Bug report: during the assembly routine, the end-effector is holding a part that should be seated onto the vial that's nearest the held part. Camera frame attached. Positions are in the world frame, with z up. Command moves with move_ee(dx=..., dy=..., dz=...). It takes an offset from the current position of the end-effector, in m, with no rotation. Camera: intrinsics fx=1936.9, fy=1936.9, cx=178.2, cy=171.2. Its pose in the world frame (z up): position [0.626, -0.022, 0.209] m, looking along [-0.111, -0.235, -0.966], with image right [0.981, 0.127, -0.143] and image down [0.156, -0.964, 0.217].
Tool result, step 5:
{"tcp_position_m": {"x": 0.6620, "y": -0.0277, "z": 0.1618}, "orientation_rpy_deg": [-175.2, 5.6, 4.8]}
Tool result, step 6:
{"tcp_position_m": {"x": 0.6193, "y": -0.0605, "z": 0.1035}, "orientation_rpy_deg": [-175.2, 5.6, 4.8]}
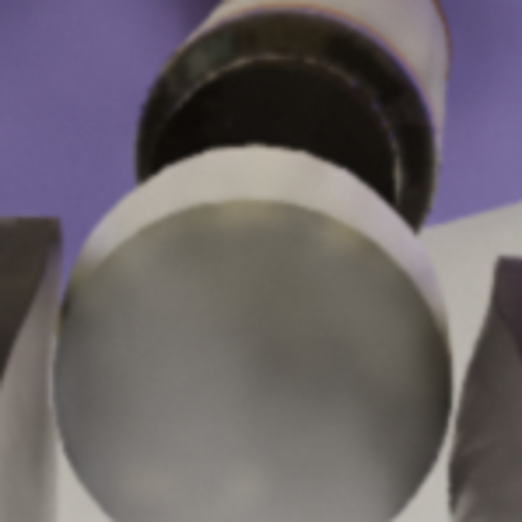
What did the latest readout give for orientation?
[-175.2, 5.6, 4.8]

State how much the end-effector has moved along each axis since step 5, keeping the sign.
{"x": -0.0427, "y": -0.0328, "z": -0.0583}

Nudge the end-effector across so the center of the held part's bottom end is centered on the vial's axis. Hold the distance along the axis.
move_ee(dx=-0.0019, dy=0.0007, dz=0.0000)
